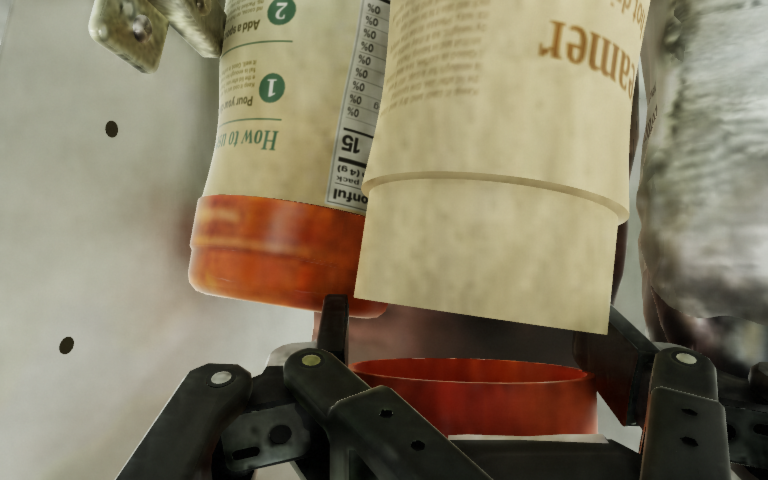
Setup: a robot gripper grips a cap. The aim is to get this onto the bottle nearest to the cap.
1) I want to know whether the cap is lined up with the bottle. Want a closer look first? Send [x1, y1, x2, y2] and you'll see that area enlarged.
[300, 40, 740, 480]
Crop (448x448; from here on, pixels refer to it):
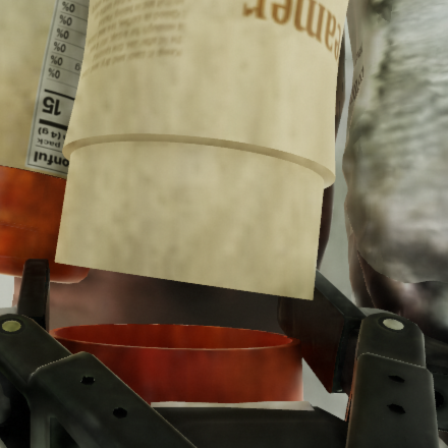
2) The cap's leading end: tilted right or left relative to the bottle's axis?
left
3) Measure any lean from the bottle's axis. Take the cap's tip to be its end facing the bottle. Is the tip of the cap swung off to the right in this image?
No.
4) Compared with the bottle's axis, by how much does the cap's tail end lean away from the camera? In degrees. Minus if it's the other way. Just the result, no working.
0
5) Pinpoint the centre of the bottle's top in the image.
(179, 280)
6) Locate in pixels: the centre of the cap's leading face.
(169, 333)
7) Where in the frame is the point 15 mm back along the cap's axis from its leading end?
(169, 384)
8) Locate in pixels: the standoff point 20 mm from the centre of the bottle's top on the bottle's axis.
(170, 354)
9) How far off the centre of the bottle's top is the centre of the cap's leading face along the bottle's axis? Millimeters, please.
16.2 mm
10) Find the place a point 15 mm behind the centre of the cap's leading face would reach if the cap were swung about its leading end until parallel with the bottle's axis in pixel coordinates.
(163, 384)
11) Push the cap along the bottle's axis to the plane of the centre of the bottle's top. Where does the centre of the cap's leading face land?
(175, 279)
